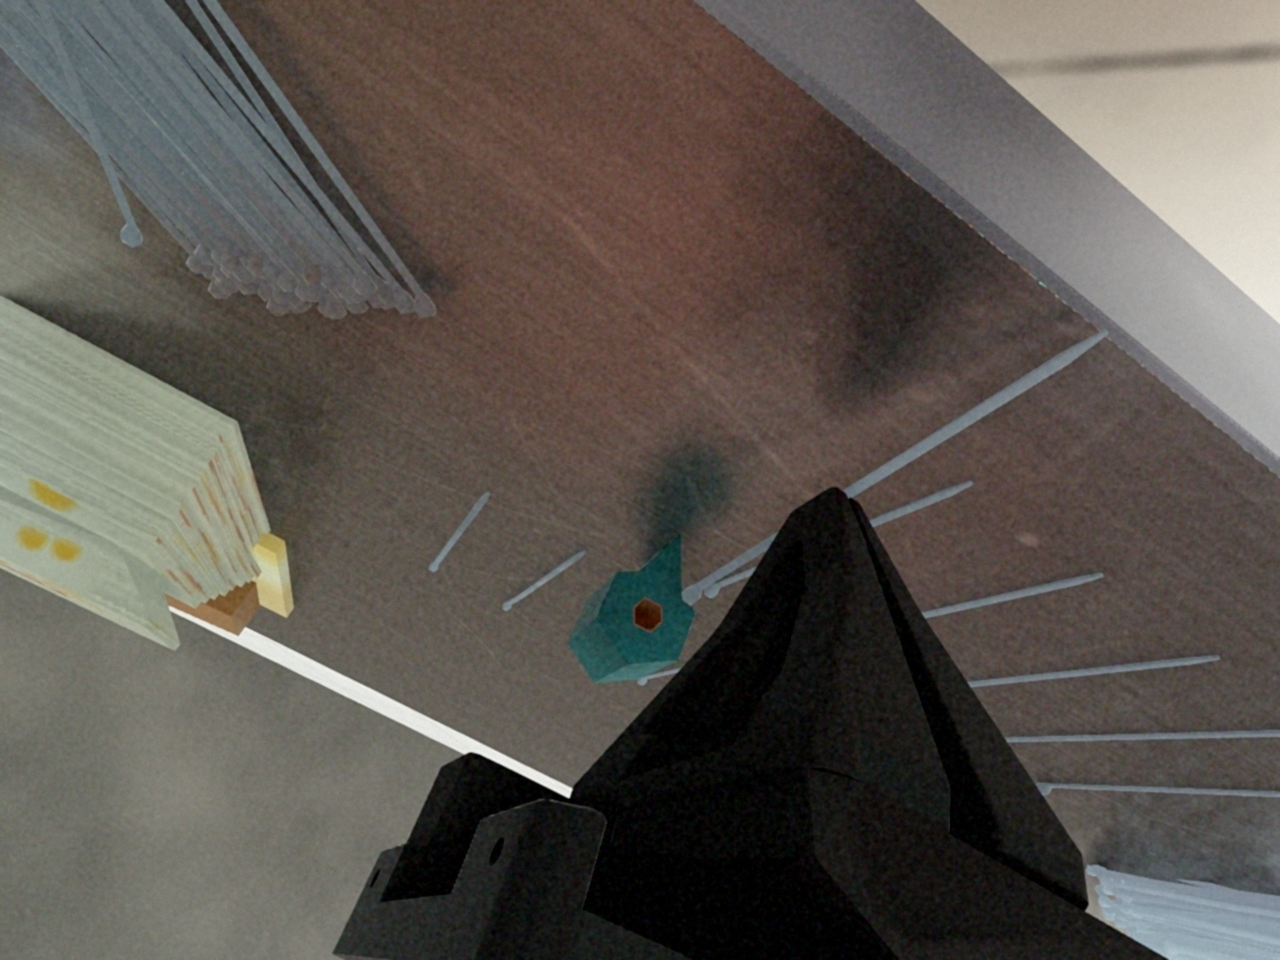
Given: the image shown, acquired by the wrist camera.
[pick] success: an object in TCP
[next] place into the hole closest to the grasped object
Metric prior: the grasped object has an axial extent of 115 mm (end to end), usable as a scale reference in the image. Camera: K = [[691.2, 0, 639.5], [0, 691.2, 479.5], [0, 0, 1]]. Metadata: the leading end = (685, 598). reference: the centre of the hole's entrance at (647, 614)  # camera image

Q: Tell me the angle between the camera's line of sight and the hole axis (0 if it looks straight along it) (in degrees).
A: 24°
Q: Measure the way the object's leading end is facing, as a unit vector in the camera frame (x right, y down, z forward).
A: [-0.52, 0.48, 0.71]
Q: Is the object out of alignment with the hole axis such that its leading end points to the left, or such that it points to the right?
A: Left
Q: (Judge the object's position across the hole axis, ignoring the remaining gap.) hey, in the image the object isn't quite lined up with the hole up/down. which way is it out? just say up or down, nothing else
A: down
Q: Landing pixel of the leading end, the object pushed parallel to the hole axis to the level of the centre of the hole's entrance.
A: (656, 618)
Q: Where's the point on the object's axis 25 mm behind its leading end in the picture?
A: (743, 562)
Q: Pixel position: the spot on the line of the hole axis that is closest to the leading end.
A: (676, 595)
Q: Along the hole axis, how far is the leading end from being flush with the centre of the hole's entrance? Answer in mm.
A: 24 mm
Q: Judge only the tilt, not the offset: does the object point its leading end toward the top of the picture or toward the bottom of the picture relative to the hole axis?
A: Down
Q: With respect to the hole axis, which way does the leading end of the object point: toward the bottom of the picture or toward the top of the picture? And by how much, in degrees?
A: Down, 8°
